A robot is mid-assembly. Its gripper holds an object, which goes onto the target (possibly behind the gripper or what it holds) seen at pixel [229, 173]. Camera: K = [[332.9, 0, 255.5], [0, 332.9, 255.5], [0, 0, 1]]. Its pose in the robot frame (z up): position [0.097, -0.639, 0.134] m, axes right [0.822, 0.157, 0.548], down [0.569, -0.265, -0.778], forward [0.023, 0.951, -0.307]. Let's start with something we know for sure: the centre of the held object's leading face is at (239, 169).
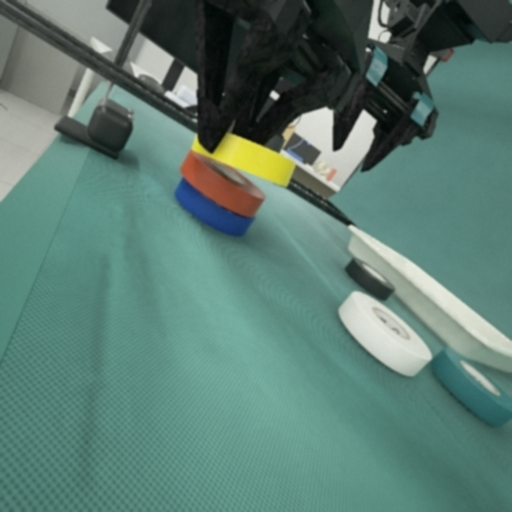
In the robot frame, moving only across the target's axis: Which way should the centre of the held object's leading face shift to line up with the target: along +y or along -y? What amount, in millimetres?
Unclear from this view: probably between 24.0 mm +y and 40.0 mm +y. A closer look or another angle would help.
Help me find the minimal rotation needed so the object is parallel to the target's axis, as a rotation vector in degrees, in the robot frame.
[4, 13, 0]
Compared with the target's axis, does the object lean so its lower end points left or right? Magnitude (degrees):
12° right
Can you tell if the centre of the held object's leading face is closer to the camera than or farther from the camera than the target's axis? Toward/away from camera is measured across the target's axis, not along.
Closer
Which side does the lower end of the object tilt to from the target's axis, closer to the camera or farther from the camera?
Closer
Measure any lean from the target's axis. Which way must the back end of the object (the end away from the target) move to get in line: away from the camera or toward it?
Toward it
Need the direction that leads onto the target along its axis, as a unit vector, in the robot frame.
[0.00, 0.00, -1.00]
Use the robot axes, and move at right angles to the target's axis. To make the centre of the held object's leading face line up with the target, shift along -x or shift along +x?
-x
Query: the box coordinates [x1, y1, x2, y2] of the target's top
[190, 147, 266, 198]
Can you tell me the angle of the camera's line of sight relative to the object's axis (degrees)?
89
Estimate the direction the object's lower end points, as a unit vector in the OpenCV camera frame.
[-0.36, 0.91, 0.23]
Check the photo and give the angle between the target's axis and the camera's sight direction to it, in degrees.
81
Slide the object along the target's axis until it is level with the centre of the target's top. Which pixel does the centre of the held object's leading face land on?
(232, 181)
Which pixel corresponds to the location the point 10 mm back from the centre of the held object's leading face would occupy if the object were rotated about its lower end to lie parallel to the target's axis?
(247, 157)
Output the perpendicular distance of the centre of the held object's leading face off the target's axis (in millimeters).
29.7
